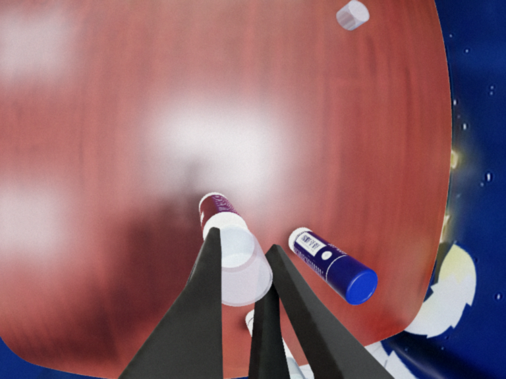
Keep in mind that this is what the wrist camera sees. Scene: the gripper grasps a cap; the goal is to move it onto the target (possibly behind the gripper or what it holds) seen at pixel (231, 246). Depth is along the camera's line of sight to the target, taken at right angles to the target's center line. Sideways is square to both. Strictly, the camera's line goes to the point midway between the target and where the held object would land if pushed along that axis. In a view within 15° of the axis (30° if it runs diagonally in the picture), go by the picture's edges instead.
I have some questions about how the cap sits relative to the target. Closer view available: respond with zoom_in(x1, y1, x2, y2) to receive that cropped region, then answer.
zoom_in(190, 200, 290, 300)
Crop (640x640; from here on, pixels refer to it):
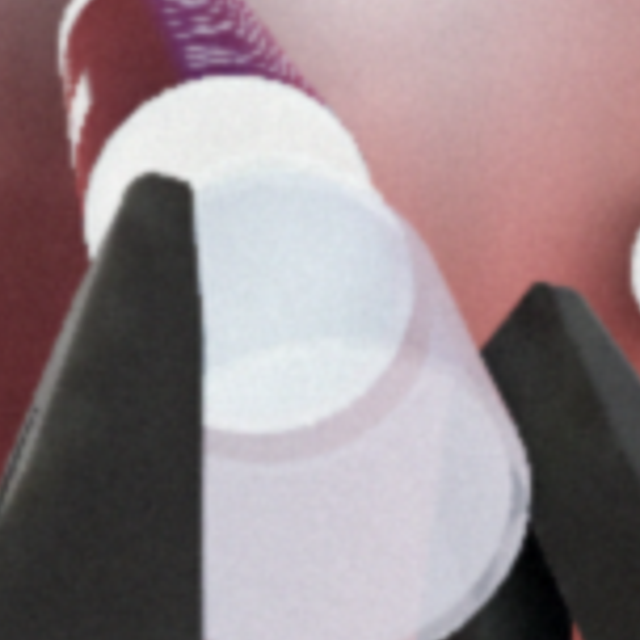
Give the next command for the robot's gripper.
Swing the cap's back end 5° right and 5° closer to the camera, pivoting on its leading end. Shift the cap 1.6 mm closer to the camera. Then slide it straight on.
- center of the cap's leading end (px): (275, 330)
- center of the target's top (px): (266, 298)
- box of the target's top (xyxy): [112, 151, 416, 436]
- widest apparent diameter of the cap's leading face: 346 px
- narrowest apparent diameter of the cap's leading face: 299 px
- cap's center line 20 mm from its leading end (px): (314, 483)
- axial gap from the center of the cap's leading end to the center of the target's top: 2.3 mm
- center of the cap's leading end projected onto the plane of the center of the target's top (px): (270, 319)
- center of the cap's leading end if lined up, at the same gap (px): (271, 310)
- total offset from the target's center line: 1.7 mm
